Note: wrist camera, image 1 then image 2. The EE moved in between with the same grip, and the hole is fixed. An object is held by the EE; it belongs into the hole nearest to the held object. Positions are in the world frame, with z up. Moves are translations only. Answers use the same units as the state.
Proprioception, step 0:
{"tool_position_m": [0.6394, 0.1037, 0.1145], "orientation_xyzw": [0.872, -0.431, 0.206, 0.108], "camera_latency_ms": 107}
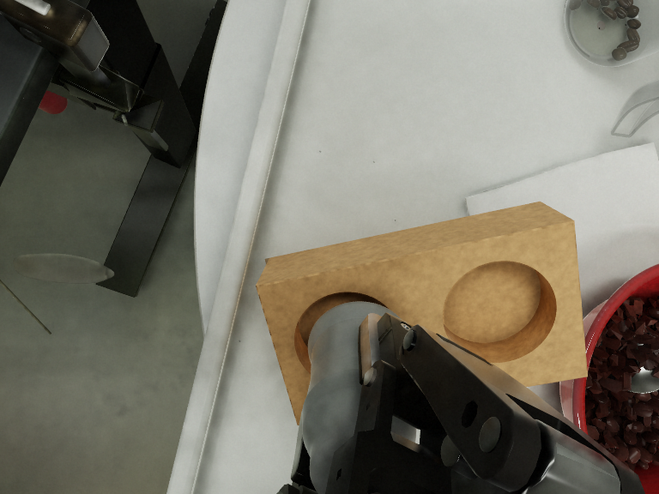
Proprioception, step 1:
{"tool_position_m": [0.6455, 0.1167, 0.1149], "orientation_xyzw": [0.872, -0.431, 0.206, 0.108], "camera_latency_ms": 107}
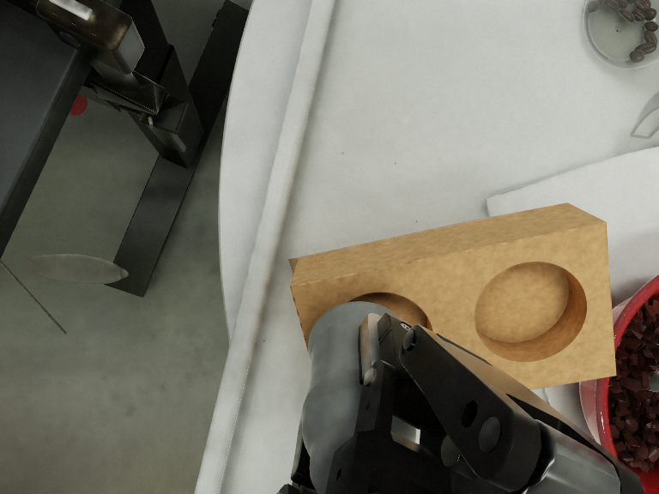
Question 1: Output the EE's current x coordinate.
0.6455 m
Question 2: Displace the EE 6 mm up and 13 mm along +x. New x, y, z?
[0.6585, 0.1167, 0.1209]
